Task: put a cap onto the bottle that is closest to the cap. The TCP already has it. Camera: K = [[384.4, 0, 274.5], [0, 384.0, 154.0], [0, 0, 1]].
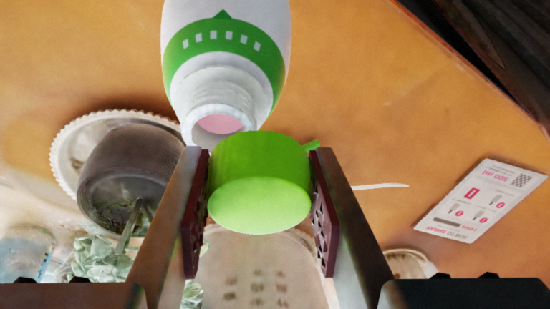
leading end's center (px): (258, 165)
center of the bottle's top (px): (218, 133)
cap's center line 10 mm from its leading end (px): (259, 191)
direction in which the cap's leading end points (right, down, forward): [-0.04, -0.75, 0.66]
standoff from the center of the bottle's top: 16 mm
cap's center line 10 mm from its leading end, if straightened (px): (259, 188)
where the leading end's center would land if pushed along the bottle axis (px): (258, 133)
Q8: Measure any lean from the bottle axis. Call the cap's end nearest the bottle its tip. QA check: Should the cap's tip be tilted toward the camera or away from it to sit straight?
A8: The tip should be tilted 6.5° away from the camera.
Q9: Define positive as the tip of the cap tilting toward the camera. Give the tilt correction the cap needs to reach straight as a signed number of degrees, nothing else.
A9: -6.5
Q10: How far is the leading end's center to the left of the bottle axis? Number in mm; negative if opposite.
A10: -14
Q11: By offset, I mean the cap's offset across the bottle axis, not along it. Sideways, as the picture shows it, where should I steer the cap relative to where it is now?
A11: Further left
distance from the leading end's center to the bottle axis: 14 mm
